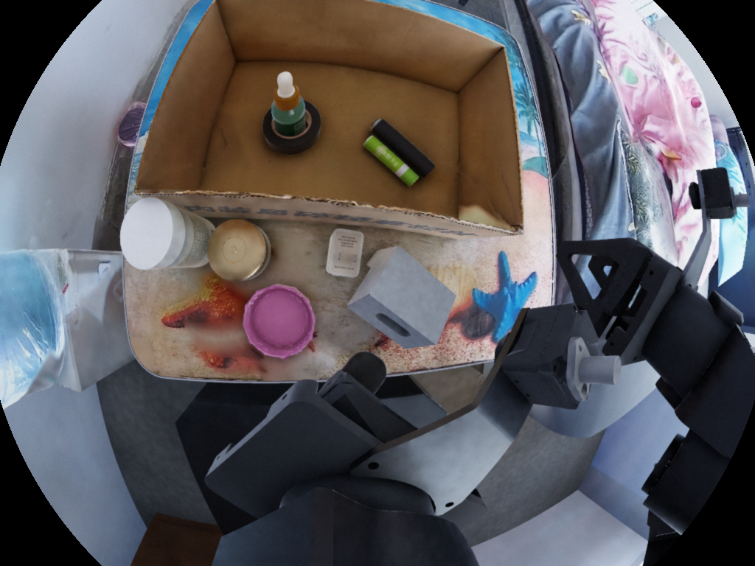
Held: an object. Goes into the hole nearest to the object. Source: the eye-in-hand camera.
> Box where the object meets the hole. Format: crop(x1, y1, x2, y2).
crop(340, 280, 480, 420)
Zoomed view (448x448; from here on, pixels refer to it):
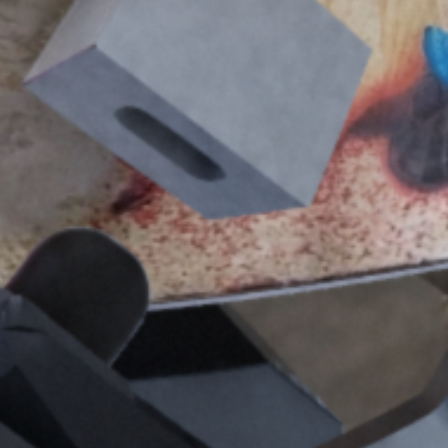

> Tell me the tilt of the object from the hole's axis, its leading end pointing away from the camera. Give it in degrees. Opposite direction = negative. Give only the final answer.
-6

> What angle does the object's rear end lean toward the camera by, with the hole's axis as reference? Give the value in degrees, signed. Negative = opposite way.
-6

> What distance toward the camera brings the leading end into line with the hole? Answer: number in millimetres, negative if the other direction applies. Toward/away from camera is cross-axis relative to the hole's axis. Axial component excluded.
-7.0

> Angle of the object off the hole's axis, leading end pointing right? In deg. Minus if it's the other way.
+8

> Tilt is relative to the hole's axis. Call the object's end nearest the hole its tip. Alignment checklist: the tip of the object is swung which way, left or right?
right

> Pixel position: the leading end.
(119, 244)

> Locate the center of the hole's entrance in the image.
(170, 145)

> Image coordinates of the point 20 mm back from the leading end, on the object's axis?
(64, 317)

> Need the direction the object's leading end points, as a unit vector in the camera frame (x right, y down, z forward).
[0.58, -0.73, 0.37]

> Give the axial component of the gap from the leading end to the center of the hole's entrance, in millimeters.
29.6 mm

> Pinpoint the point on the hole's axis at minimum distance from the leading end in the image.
(114, 251)

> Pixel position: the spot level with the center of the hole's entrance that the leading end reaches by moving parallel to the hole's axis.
(176, 135)
